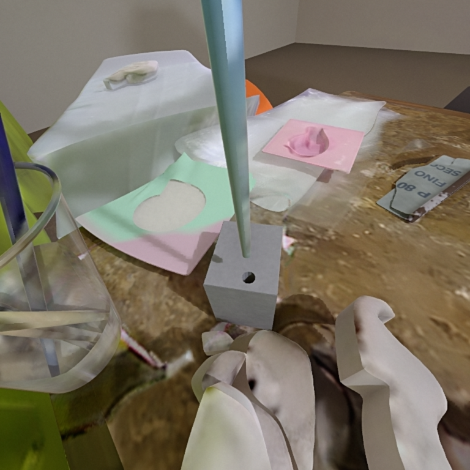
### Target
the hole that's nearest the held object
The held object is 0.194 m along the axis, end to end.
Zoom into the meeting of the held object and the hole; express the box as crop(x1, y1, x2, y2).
crop(200, 200, 310, 310)
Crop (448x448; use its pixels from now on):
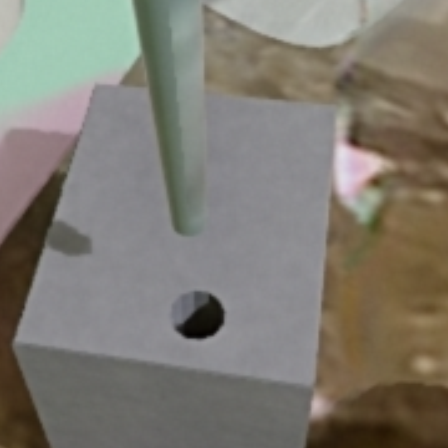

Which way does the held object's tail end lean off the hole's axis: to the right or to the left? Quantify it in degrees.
Left, 1 deg

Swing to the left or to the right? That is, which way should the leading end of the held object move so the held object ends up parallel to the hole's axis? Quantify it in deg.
Left, 1 deg

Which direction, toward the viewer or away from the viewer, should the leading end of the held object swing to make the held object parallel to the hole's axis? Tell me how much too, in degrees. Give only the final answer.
Away, 1 deg

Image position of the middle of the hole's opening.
[197, 314]

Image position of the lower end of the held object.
[189, 221]

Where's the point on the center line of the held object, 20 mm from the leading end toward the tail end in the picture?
[176, 74]

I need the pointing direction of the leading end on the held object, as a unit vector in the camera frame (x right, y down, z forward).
[0.09, 0.66, 0.75]

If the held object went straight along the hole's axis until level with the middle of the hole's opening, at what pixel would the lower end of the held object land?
[194, 310]
